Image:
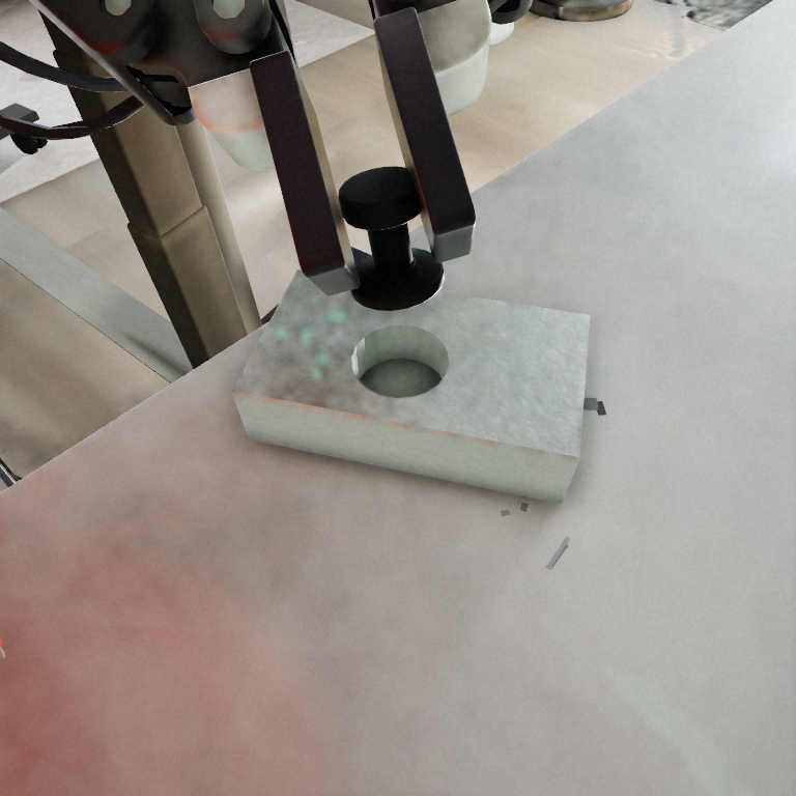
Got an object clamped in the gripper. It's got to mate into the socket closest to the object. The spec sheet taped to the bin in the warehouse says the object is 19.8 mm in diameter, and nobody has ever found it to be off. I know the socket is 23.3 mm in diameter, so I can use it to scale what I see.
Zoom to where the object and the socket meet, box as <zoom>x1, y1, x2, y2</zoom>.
<zoom>220, 120, 570, 470</zoom>
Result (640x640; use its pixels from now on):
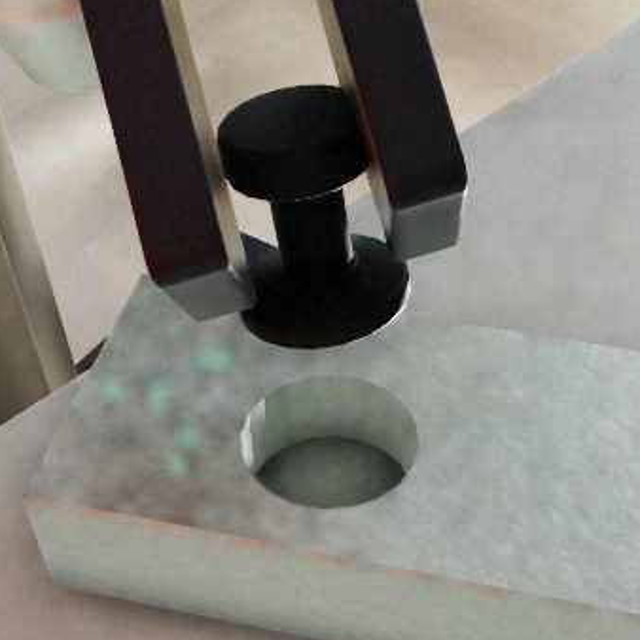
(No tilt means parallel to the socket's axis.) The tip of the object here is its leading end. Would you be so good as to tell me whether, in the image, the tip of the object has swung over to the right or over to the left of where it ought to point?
It has swung 7.8° over to the right.
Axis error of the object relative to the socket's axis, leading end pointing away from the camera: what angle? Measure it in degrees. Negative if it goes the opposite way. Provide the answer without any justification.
-8.2
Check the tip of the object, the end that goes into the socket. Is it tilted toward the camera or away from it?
Toward the camera
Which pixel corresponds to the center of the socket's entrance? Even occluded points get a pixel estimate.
(329, 438)
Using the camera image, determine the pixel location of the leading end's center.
(324, 301)
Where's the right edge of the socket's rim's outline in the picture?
(418, 437)
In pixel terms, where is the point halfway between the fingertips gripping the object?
(320, 258)
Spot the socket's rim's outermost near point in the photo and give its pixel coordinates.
(330, 509)
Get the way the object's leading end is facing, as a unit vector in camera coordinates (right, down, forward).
[0.15, 0.71, 0.69]
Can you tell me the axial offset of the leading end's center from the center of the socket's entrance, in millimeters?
24
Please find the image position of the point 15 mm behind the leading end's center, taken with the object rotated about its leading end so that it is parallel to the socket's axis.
(322, 190)
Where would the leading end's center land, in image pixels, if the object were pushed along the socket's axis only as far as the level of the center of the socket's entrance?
(327, 441)
